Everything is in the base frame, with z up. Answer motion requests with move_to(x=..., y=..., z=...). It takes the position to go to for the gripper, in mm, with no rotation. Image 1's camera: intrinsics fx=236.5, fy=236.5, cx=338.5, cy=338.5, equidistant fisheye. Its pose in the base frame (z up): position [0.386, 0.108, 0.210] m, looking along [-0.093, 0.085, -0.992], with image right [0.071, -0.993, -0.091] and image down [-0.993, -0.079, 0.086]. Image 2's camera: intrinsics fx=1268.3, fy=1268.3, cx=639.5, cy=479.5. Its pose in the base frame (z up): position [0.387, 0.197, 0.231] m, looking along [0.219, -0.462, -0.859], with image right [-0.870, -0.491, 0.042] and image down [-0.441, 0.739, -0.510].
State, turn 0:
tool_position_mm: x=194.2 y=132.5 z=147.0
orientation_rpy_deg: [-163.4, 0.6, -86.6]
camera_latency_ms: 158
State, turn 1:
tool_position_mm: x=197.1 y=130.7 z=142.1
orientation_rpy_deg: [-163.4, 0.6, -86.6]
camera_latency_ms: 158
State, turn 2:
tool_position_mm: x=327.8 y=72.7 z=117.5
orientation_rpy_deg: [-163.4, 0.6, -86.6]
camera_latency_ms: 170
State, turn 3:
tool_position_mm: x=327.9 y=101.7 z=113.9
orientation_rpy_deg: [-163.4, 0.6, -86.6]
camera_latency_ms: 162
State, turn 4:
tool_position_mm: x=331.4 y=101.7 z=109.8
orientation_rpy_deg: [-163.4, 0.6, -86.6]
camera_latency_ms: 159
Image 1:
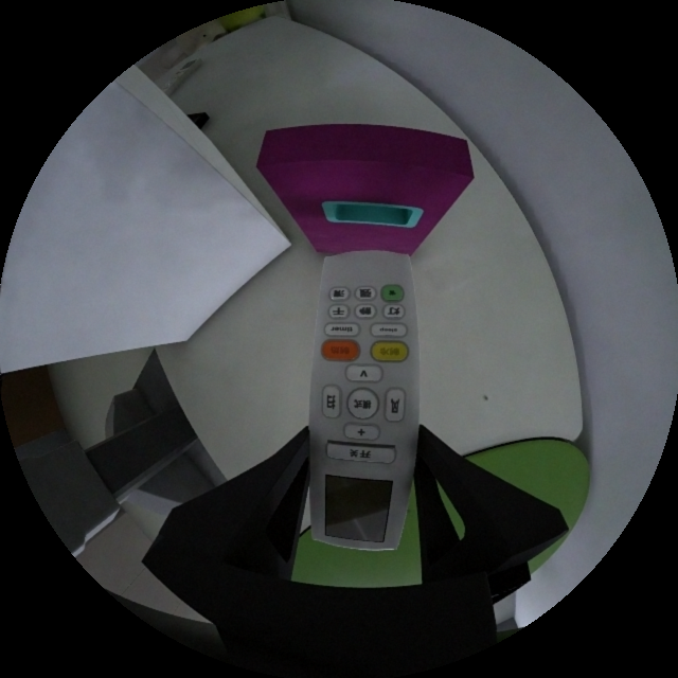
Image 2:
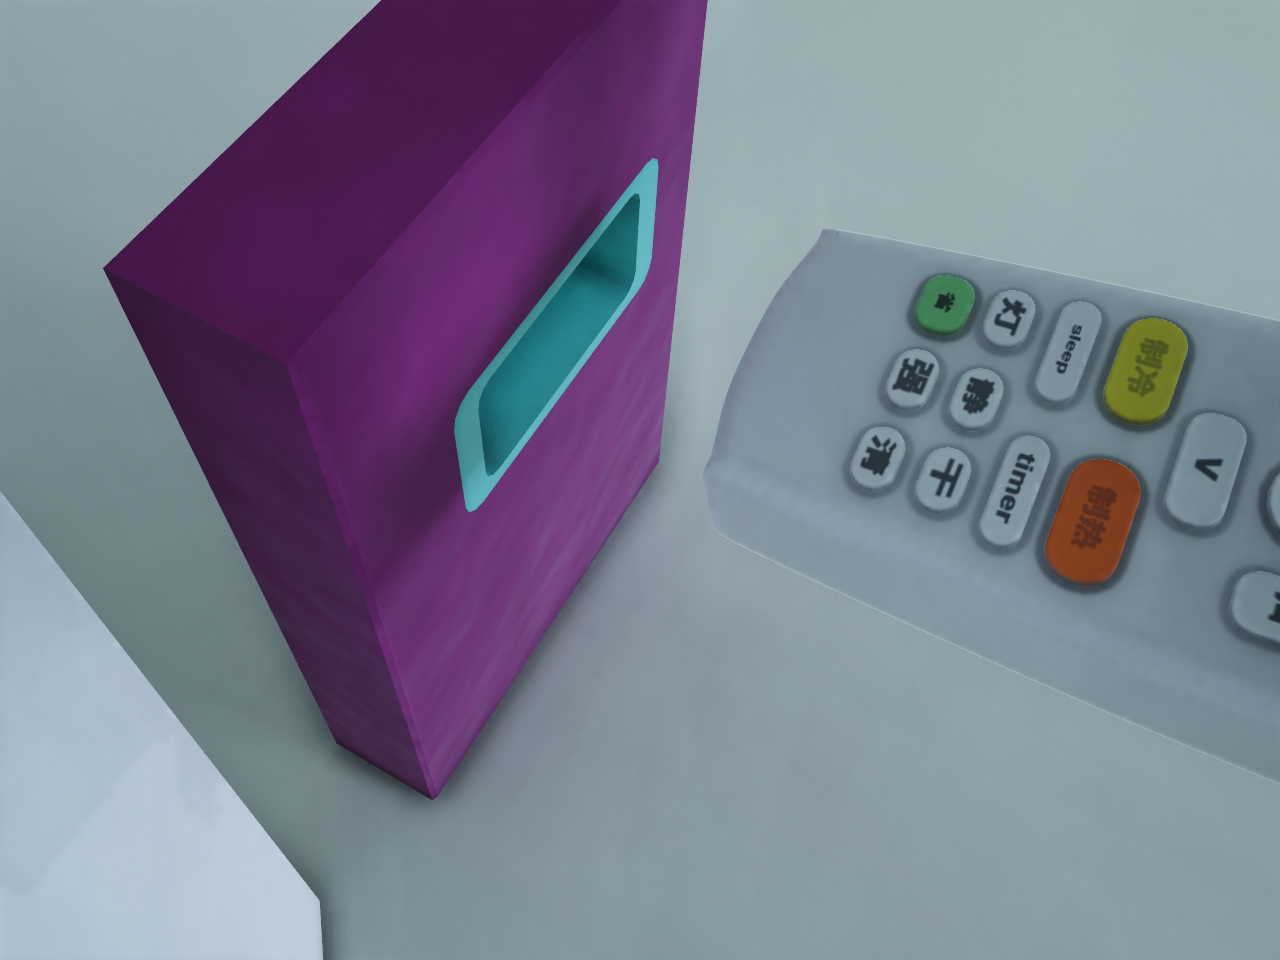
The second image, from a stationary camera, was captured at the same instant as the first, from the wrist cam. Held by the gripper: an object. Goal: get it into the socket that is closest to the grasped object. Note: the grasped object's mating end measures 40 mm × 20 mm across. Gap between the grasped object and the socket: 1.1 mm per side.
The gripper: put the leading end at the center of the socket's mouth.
move_to(x=360.2, y=100.4, z=97.2)
